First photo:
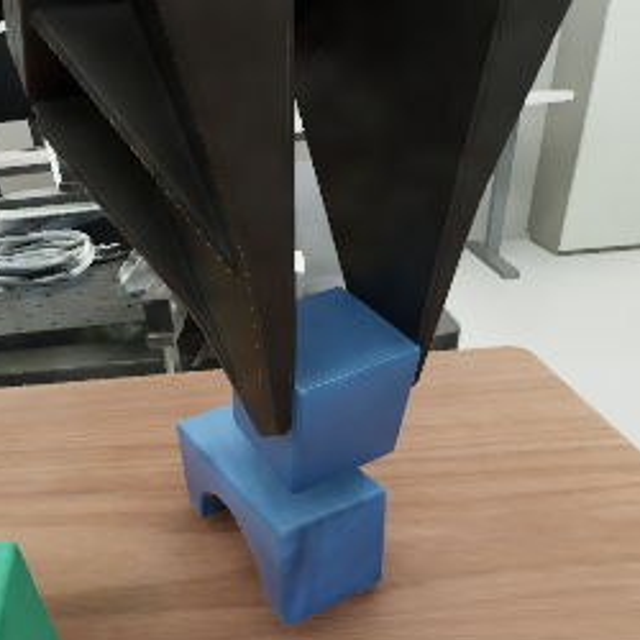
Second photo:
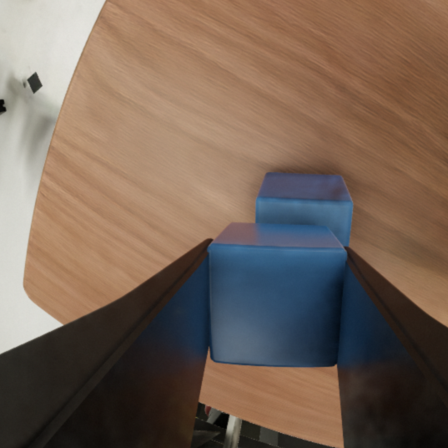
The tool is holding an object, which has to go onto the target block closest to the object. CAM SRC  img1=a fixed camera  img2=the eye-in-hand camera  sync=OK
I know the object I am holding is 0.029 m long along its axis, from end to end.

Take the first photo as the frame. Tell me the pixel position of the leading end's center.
(311, 436)
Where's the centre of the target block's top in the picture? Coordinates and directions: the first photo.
(267, 450)
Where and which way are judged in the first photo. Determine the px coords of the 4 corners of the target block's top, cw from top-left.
(173, 420), (259, 392), (390, 488), (279, 534)
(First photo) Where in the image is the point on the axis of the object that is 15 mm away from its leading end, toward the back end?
(316, 387)
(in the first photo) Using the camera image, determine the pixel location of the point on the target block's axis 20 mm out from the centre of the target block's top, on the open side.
(261, 379)
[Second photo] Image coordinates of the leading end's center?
(277, 271)
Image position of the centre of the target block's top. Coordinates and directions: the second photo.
(299, 288)
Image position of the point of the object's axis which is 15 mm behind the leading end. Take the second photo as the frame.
(276, 289)
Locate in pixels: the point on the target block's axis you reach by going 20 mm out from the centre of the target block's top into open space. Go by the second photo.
(299, 329)
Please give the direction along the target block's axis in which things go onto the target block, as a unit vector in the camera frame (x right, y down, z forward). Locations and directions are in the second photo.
[0.03, -0.25, 0.97]
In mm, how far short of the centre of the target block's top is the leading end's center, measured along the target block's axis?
6 mm
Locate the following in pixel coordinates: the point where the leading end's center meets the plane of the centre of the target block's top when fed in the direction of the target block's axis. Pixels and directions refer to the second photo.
(278, 260)
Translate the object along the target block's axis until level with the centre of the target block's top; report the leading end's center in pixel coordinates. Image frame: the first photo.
(312, 458)
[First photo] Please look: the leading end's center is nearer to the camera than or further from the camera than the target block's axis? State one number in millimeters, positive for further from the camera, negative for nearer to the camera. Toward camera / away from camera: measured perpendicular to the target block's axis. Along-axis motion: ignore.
-5
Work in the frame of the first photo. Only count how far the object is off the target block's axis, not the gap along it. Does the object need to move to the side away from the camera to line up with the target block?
Yes
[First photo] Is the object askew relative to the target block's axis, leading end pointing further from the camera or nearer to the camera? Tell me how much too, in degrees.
Further, 14°
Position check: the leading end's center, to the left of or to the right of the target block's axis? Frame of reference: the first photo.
Right
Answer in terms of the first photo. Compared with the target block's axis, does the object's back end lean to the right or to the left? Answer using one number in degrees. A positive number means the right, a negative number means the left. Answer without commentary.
+5
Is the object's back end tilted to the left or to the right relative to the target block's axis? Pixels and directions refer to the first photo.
Right
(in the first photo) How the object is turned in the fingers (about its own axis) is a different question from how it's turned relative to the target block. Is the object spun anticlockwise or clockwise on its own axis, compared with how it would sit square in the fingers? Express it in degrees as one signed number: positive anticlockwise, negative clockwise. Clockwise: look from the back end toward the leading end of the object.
+1
